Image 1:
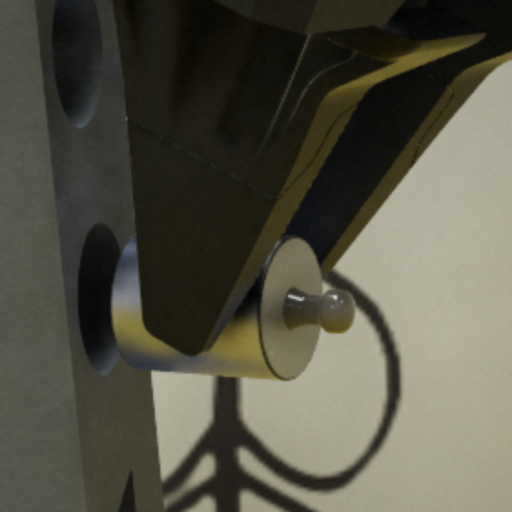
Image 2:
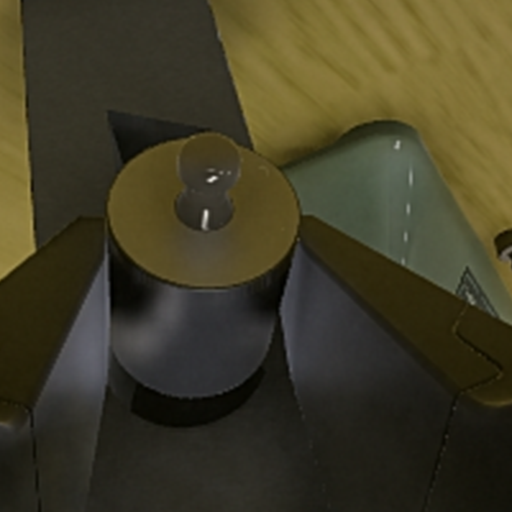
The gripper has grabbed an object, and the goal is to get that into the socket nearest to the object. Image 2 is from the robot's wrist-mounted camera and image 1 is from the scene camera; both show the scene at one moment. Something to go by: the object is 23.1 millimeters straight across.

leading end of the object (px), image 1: (144, 299)
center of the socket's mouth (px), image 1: (102, 298)
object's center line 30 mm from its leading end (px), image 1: (310, 309)
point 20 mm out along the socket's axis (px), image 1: (219, 296)
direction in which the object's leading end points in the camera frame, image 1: [-0.87, -0.05, 0.49]
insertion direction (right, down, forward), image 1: [-0.95, 0.02, 0.32]
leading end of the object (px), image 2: (189, 326)
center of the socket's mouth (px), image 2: (185, 350)
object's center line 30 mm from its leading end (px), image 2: (206, 190)
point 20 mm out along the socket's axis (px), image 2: (165, 284)
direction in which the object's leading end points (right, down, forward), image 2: [-0.03, 0.74, 0.67]
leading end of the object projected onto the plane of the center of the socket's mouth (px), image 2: (196, 349)
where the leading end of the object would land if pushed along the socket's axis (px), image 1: (99, 299)
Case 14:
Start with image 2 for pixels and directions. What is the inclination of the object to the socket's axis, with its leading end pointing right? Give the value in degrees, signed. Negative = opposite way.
-11
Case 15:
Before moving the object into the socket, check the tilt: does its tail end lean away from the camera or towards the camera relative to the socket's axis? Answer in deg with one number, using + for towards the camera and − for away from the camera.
-1
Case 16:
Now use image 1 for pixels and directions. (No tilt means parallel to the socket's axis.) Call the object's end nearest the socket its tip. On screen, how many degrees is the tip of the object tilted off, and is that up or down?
4°, up
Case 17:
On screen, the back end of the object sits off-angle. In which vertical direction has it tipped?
Down
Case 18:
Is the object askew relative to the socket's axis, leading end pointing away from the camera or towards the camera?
away
